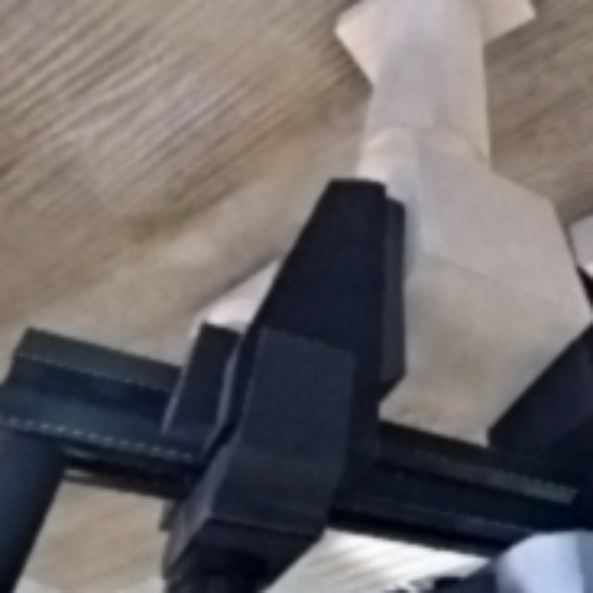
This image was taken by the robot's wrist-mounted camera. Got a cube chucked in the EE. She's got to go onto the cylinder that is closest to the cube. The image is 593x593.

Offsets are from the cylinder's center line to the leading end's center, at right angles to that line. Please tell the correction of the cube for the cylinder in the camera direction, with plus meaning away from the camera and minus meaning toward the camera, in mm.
+5.7 mm
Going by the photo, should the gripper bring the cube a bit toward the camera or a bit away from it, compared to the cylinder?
A bit away from the camera, 5.7 mm.
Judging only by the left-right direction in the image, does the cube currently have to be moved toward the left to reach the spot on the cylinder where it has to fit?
Yes
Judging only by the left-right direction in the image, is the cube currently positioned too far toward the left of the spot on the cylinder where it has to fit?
No
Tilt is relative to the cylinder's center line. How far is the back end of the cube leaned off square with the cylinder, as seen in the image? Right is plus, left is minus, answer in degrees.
5°
